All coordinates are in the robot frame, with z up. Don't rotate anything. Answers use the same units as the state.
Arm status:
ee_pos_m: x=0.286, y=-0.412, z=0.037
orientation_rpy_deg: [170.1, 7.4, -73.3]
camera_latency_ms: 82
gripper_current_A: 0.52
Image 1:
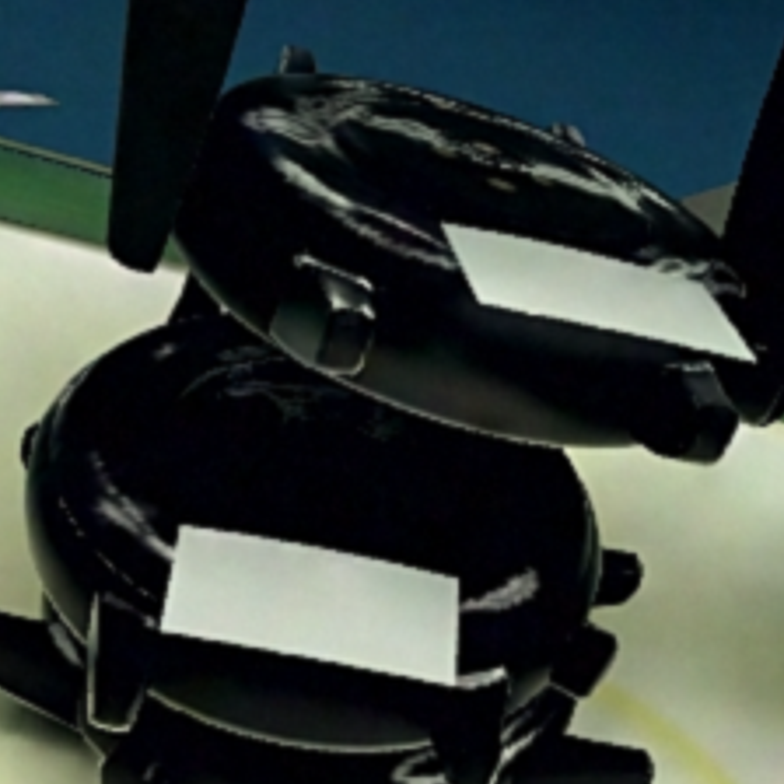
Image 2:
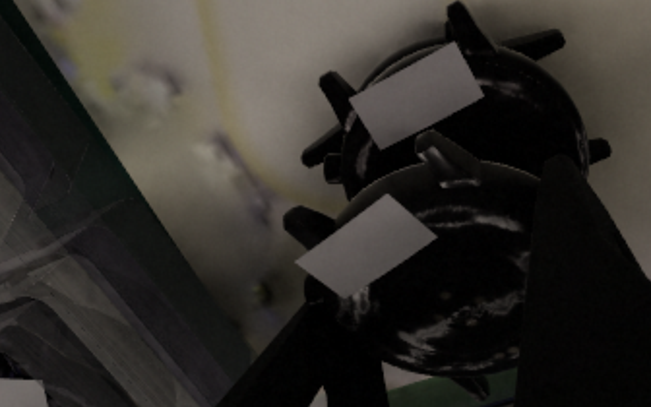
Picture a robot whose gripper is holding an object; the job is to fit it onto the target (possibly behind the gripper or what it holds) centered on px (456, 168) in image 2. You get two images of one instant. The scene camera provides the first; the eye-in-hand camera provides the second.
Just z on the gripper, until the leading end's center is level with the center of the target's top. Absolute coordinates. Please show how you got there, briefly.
Now at x=0.286, y=-0.412, z=0.037
Move by x=0.000, y=0.000, z=-0.009
x: 0.286 + 0.000 = 0.286
y: -0.412 + 0.000 = -0.412
z: 0.037 - 0.009 = 0.028
So: x=0.286, y=-0.412, z=0.028
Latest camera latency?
82 ms
